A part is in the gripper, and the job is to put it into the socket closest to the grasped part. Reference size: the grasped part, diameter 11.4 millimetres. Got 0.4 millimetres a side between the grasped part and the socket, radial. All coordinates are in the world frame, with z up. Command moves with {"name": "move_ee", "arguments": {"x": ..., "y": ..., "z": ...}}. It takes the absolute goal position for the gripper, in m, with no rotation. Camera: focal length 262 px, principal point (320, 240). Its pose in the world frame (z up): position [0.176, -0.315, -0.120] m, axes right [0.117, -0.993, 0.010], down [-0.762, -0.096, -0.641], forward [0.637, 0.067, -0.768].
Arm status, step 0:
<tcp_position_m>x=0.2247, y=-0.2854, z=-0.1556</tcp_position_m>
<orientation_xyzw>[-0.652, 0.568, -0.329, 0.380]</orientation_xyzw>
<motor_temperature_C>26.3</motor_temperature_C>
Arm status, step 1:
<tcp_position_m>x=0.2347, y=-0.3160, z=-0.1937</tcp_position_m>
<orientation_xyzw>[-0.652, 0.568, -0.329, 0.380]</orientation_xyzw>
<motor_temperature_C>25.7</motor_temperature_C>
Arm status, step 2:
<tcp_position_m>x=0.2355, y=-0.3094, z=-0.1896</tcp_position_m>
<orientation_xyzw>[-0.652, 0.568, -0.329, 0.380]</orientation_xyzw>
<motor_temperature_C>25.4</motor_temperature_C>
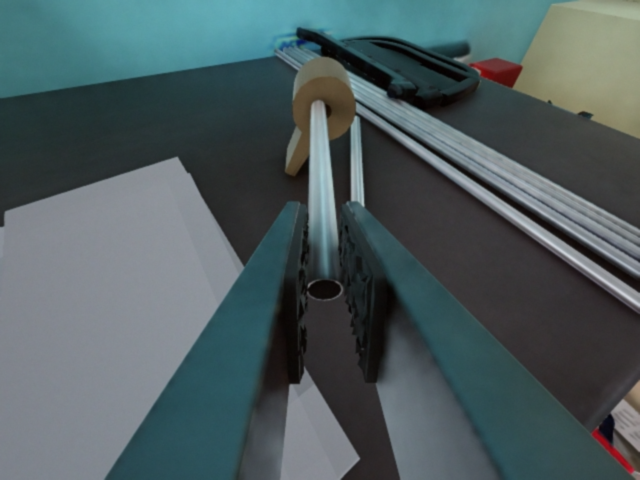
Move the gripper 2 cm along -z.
{"name": "move_ee", "arguments": {"x": 0.2355, "y": -0.3094, "z": -0.2096}}
